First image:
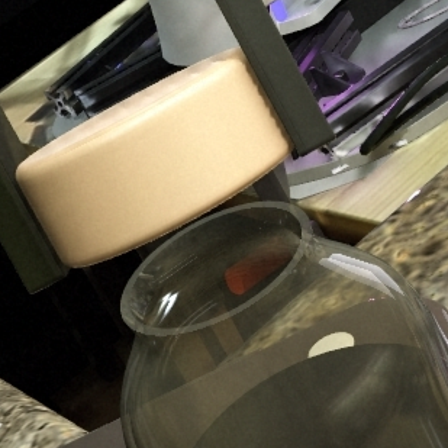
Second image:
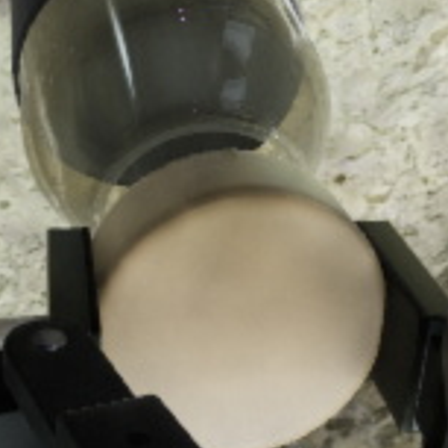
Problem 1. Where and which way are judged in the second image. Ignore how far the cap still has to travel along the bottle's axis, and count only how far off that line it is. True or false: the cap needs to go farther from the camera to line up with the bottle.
False
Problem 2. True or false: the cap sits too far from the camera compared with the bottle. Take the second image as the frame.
True
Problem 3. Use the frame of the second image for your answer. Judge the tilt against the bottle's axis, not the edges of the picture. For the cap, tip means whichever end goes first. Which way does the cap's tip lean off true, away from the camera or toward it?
Away
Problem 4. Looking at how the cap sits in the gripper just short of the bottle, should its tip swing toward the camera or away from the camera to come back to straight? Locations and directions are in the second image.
Its tip should swing 16.7° toward the camera.
